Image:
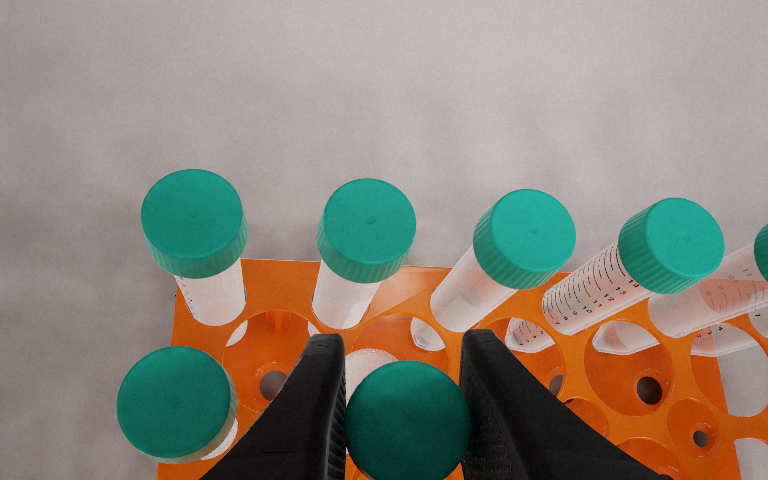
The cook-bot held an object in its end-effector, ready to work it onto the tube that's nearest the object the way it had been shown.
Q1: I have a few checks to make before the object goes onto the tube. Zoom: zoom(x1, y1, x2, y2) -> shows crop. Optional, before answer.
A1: zoom(280, 240, 520, 480)
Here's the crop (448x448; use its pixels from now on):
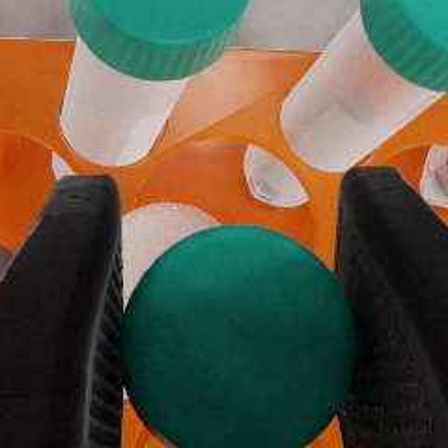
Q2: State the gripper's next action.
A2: Swing the object's tail end 8° right and 3° up in the image, pivoting on its leading end. Move the object 4.6 mm left and 7.2 mm up in the image. Then guide it straight on.
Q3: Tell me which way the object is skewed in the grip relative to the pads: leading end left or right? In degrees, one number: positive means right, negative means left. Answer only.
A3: 0
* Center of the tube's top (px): (169, 282)
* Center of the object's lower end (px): (233, 347)
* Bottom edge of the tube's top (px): (168, 367)
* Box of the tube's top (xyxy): [87, 203, 246, 367]
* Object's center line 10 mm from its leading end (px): (239, 341)
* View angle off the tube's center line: 11°
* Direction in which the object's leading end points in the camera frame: [-0.02, 0.32, 0.95]
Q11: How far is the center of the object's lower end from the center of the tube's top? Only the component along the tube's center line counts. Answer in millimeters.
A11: Unclear from nearly end-on: roughly 6 to 20 mm. A look from the side would help.
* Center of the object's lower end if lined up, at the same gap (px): (184, 267)
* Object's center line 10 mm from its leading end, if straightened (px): (256, 336)
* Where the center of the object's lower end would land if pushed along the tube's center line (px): (214, 356)
